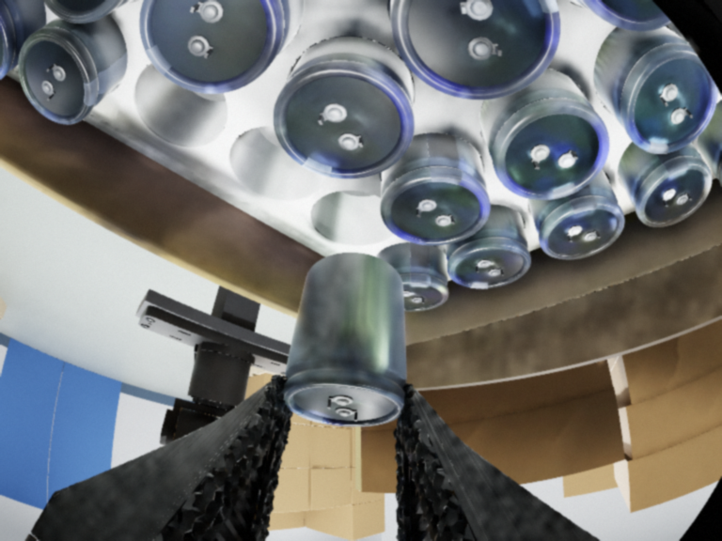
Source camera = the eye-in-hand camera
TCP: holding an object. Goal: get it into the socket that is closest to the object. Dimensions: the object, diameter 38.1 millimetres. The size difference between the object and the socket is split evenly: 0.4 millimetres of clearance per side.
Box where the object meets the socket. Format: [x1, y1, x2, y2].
[190, 110, 560, 480]
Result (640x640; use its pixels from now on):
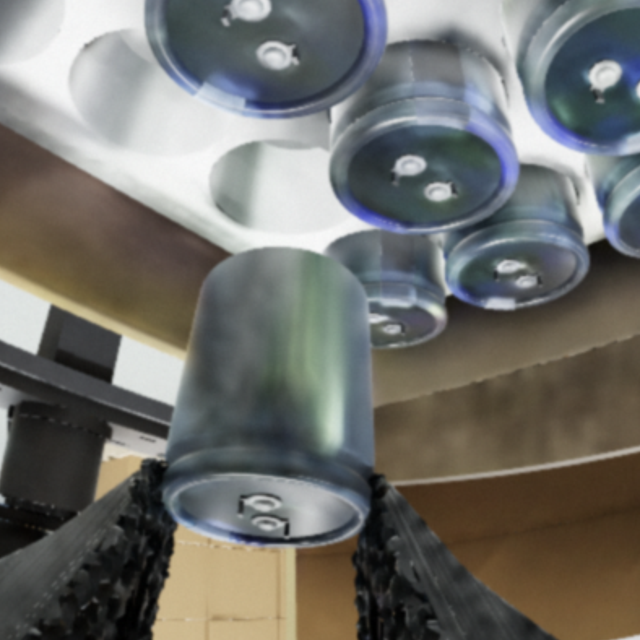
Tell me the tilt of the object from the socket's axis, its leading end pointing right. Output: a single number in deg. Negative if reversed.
0
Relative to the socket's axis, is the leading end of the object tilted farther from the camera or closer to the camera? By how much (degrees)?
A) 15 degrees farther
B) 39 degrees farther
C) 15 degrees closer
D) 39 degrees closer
A
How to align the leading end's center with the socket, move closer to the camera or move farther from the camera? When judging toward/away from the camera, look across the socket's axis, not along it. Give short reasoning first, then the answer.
Leading end at (283, 306), socket at (282, 192)
Gap along the axis ≈ 33.9 mm
Pushed straight in, it lands at (295, 189)
Its miss has a component of 4.7 px closer to the camera
Scale that way ≈ 2.39 px/mm
Offset = 4.7 / 2.39 = 2.0 mm
Answer: Farther
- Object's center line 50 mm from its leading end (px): (264, 518)
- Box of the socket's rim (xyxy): [208, 140, 358, 234]
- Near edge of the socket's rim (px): (288, 140)
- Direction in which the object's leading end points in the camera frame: [0.05, -0.71, 0.71]
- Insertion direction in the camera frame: [0.08, -0.86, 0.50]
